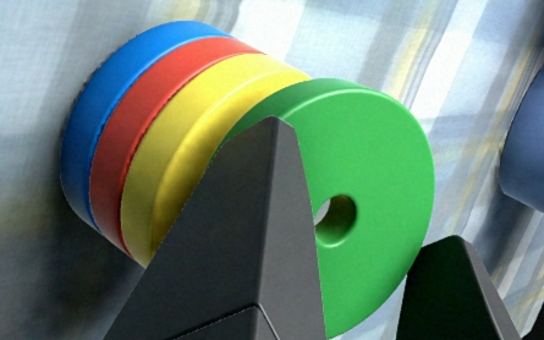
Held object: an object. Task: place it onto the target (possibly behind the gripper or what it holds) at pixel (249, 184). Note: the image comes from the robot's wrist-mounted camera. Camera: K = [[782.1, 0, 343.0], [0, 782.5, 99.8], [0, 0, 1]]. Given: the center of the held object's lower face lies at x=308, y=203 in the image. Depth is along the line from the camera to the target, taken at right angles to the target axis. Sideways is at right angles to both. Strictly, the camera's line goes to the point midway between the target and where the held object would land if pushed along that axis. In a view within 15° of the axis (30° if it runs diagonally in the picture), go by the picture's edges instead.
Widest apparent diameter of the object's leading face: 263 px
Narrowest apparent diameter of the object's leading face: 198 px
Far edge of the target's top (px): x=300, y=215
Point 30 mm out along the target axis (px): x=388, y=272
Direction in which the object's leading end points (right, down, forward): [-0.59, -0.24, 0.77]
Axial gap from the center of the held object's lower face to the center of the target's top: 12 mm
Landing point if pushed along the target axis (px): x=255, y=171
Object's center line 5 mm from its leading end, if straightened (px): x=331, y=218
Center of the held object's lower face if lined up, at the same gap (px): x=302, y=218
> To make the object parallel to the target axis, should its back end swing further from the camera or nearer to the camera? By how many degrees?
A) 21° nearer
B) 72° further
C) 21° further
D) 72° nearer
C
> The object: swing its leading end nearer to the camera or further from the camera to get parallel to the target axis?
Nearer
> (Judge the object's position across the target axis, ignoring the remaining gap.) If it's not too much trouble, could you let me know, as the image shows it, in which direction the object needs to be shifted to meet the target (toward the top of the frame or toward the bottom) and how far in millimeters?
Toward the bottom of the frame, 3 mm
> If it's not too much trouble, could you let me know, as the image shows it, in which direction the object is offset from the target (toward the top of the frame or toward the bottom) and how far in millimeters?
Toward the top of the frame, 3 mm
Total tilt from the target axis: 21°
